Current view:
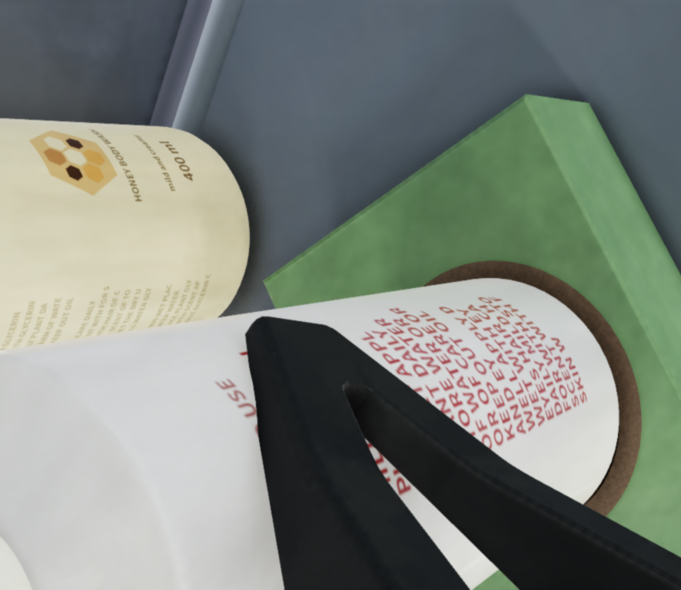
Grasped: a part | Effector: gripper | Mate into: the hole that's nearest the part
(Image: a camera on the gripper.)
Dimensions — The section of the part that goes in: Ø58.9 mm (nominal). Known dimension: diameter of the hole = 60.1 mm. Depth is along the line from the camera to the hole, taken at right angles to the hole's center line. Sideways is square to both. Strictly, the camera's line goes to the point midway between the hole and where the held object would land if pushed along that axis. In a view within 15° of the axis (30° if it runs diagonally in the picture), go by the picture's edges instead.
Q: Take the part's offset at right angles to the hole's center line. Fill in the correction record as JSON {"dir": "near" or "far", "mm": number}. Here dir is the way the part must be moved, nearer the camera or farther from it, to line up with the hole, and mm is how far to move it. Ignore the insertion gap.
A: {"dir": "far", "mm": 3.4}
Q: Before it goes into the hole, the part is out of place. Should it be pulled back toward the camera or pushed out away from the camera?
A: Pushed out
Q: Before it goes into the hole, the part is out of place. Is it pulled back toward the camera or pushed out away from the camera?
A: Pulled back
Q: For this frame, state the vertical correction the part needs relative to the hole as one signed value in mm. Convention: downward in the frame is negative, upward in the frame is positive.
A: -0.6 mm
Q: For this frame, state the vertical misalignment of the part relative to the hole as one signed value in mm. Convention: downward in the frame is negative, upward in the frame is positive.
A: +0.6 mm
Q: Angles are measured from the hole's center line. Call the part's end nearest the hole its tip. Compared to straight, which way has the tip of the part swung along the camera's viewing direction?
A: Away from the camera
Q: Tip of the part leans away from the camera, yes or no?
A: Yes
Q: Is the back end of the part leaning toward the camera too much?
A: Yes
